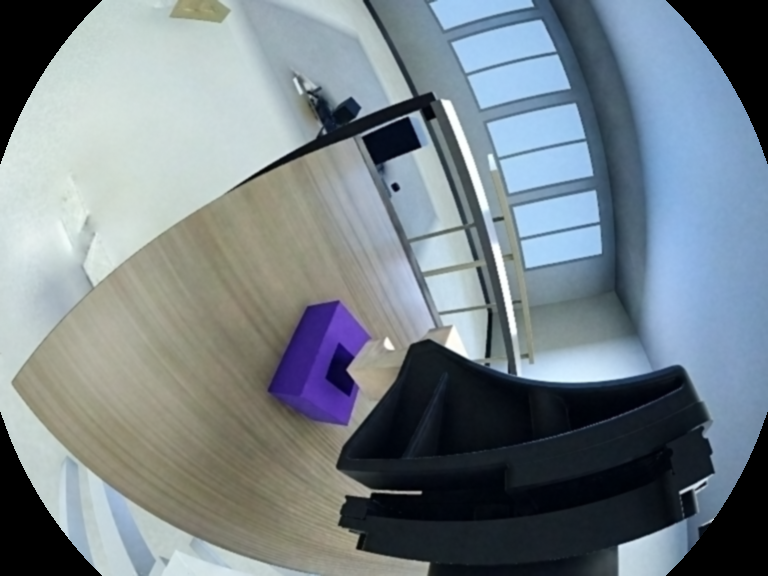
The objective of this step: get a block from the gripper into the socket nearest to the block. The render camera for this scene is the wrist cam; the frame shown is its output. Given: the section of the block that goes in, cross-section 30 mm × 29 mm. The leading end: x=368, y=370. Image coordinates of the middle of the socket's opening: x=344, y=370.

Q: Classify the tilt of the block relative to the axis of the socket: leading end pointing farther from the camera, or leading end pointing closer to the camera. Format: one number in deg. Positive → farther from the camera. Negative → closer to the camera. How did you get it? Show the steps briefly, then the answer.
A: If it were straight, the block would be seen about 56° from end-on
It's seen about 48° from end-on
Its back end leans 56 - 48 = 8° closer to the camera, so its leading end points farther from the camera
Answer: 8
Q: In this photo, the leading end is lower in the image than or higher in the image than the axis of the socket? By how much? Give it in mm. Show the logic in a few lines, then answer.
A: Leading end at x=368, y=370, socket at x=344, y=370
Gap along the axis ≈ 27.3 mm
Pushed straight in, it lands at x=336, y=370
Its miss has a component of 0.7 px down in the image
Scale that way ≈ 1.38 px/mm
Offset = 0.7 / 1.38 = 0.5 mm
Answer: 0.5 mm lower
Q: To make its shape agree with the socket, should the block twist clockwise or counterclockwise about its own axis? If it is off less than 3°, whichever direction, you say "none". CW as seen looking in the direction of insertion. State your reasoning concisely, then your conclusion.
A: Across its leading end, its midline runs from x=357, y=353 to x=379, y=385
Matched to the socket, that would run from x=354, y=359 to x=381, y=380
So it's rolled about 17° clockwise
Answer: counterclockwise
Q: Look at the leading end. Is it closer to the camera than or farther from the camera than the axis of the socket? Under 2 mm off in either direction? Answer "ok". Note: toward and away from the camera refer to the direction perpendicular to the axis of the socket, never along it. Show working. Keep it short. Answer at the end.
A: Leading end at x=368, y=370, socket at x=344, y=370
Gap along the axis ≈ 27.3 mm
Pushed straight in, it lands at x=336, y=370
Its miss has a component of 8.2 px closer to the camera
Scale that way ≈ 0.89 px/mm
Offset = 8.2 / 0.89 = 9.2 mm
Answer: closer
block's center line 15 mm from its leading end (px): x=386, y=369
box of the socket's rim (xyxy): [324, 341, 360, 397]
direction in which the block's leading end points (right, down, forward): [-0.78, 0.21, 0.59]
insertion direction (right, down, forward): [-0.86, 0.17, 0.48]
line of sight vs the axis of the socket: 51°
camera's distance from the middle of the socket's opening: 20.6 cm
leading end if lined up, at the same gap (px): x=375, y=369
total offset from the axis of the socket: 9.2 mm
